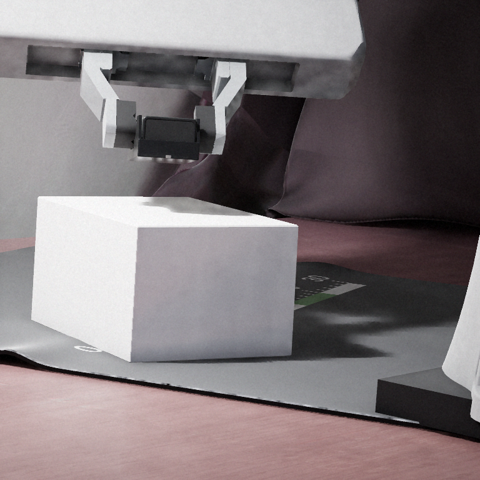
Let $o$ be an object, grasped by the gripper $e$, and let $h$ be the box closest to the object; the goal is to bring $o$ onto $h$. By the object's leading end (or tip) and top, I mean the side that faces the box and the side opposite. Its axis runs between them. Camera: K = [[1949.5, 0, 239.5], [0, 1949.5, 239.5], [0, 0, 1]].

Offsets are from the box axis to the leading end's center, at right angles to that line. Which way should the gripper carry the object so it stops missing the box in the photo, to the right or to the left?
It should carry it to the right.
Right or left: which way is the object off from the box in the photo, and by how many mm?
Left, 3 mm
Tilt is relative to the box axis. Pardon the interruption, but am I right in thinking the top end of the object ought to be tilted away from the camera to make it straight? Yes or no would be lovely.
No
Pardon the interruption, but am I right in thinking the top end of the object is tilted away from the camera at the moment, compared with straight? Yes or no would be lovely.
Yes
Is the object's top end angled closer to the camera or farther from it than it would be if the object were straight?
It's angled farther from the camera.
